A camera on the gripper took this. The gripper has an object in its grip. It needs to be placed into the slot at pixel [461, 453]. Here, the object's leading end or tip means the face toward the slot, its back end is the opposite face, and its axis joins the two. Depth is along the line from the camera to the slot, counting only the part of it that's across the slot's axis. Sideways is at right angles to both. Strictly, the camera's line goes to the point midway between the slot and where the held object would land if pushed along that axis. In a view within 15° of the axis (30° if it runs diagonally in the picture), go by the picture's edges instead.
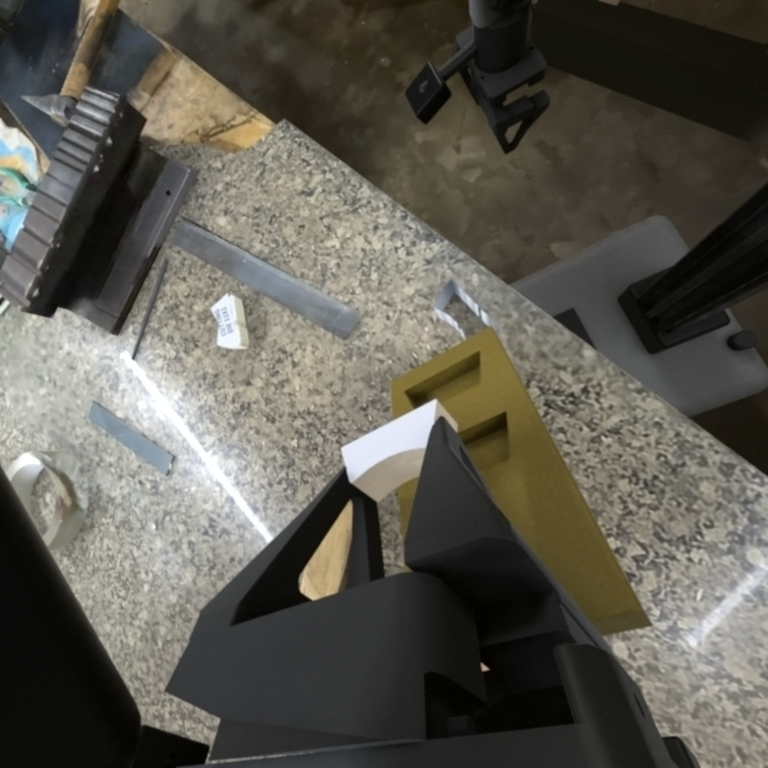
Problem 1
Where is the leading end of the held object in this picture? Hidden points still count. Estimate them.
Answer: x=411, y=465

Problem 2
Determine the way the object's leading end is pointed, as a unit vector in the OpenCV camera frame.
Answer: [0.58, 0.61, 0.54]

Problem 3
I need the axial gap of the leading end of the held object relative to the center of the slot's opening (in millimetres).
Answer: 21.8

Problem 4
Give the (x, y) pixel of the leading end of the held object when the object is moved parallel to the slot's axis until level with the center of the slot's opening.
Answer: x=436, y=489

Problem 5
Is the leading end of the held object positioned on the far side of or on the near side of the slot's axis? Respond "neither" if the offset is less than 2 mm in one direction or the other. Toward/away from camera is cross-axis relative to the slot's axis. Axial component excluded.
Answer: near side

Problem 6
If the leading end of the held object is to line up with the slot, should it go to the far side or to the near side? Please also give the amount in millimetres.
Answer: 4.6 mm to the far side

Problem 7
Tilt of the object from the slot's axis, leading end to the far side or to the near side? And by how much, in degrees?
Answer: 0°
